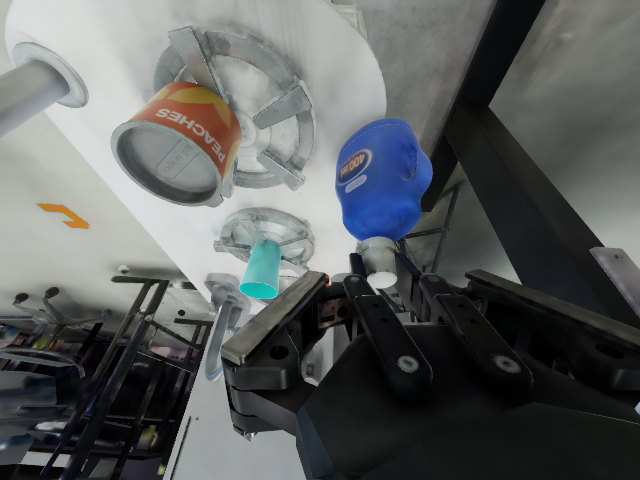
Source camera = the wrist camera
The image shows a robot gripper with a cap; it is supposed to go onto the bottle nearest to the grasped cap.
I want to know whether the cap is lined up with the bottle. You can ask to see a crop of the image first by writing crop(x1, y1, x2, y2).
crop(320, 200, 420, 300)
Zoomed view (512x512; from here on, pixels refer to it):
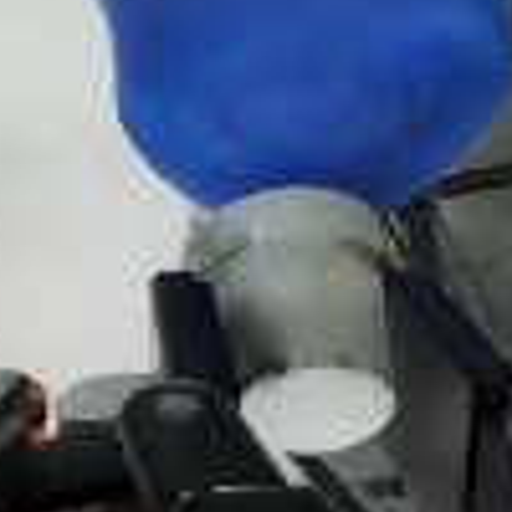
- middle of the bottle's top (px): (338, 194)
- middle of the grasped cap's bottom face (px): (286, 250)
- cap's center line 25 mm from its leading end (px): (313, 414)
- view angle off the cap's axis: 51 degrees
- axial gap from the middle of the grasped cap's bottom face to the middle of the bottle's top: 4.2 mm
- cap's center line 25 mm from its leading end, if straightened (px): (303, 422)
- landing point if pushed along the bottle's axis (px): (284, 224)
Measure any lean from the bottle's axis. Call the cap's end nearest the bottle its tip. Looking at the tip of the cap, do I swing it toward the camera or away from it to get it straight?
Toward
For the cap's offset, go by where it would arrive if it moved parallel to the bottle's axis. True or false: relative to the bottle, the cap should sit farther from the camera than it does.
False
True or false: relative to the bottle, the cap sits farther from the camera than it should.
True
